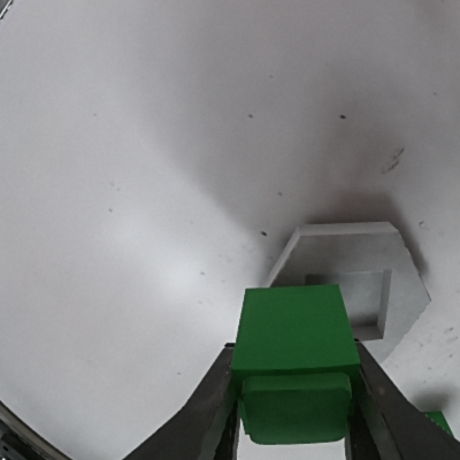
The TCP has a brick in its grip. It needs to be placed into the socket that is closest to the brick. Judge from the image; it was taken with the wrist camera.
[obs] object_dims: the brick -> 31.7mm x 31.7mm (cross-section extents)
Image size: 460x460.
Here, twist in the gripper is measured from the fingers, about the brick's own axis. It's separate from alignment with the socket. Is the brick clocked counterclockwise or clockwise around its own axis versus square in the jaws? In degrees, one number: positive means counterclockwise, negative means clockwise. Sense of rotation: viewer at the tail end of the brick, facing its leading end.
2
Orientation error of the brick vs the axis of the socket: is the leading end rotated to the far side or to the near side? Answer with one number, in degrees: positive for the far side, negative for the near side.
-4
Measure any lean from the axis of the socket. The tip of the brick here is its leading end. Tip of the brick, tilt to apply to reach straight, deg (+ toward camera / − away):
-4°
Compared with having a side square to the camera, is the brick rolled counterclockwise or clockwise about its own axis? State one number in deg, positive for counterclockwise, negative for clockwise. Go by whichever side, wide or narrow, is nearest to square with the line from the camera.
0
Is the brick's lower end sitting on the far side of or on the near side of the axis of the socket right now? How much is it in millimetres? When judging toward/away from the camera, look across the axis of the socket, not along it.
5 mm to the near side
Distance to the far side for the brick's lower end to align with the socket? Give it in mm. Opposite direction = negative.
5
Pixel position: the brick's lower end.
(293, 322)
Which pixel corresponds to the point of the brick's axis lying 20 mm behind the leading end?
(295, 361)
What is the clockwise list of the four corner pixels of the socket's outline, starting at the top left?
(305, 274), (392, 269), (383, 339), (304, 345)
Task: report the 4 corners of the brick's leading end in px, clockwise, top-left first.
(245, 287), (338, 283), (335, 351), (253, 354)
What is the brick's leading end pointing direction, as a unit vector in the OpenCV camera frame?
[0.01, -0.26, 0.97]
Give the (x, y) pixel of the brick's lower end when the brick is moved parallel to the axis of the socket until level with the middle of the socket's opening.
(292, 309)
